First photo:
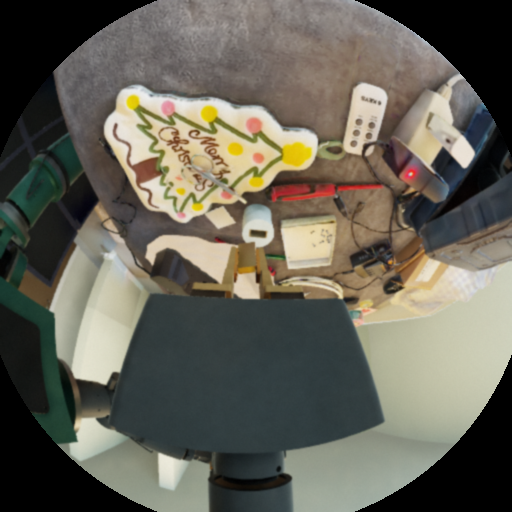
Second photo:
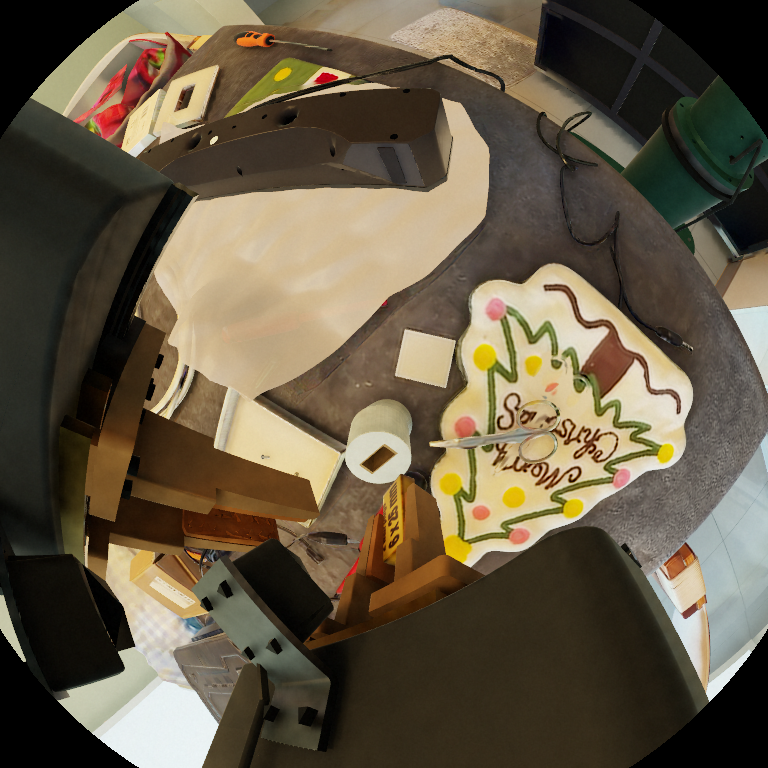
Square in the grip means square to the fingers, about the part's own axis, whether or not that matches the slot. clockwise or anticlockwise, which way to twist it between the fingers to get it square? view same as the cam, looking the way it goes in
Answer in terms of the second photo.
clockwise

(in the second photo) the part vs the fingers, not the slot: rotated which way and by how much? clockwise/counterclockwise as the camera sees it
counterclockwise, 11.2°

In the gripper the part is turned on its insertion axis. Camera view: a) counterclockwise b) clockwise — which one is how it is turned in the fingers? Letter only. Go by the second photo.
a

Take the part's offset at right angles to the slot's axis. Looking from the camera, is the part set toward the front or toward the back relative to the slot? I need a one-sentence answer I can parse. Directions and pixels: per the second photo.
It is set toward the front.

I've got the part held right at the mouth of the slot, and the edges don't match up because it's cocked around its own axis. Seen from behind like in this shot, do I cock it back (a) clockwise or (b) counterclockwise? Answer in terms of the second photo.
a

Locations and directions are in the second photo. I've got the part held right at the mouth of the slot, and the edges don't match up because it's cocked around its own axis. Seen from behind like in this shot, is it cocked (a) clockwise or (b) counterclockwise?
b

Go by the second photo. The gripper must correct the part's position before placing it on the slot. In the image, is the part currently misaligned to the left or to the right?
To the right
